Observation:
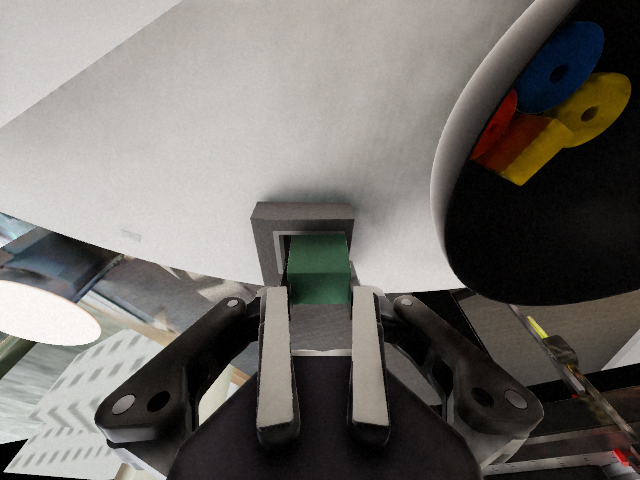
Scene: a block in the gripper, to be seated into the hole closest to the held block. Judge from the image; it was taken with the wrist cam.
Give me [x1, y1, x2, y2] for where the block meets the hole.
[270, 190, 420, 340]
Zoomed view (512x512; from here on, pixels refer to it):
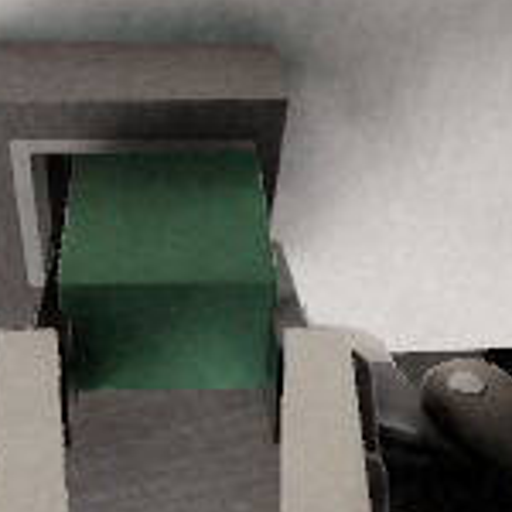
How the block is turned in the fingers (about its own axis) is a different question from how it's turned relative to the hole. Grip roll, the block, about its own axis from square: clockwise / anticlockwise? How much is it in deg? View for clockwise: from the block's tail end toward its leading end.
anticlockwise, 1 deg
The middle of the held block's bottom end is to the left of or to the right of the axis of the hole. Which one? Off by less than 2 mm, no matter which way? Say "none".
right
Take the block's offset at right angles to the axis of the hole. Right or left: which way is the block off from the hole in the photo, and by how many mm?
Right, 6.8 mm
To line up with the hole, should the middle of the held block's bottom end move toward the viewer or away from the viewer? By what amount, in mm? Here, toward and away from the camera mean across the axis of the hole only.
away, 4.8 mm
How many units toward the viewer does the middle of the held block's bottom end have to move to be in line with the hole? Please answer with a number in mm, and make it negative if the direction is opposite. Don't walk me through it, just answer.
-4.8
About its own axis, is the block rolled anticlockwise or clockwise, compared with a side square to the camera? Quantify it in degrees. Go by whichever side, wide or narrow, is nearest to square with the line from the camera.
0 deg
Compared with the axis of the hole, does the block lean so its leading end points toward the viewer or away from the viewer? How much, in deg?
toward, 1 deg
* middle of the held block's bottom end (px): (165, 205)
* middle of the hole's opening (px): (134, 219)
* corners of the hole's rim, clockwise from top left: (28, 152), (237, 153), (225, 277), (43, 277)
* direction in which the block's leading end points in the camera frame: [-0.02, -0.64, 0.77]
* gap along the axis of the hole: 0.9 mm
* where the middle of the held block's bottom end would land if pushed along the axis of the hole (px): (165, 203)
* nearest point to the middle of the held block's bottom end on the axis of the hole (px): (134, 222)
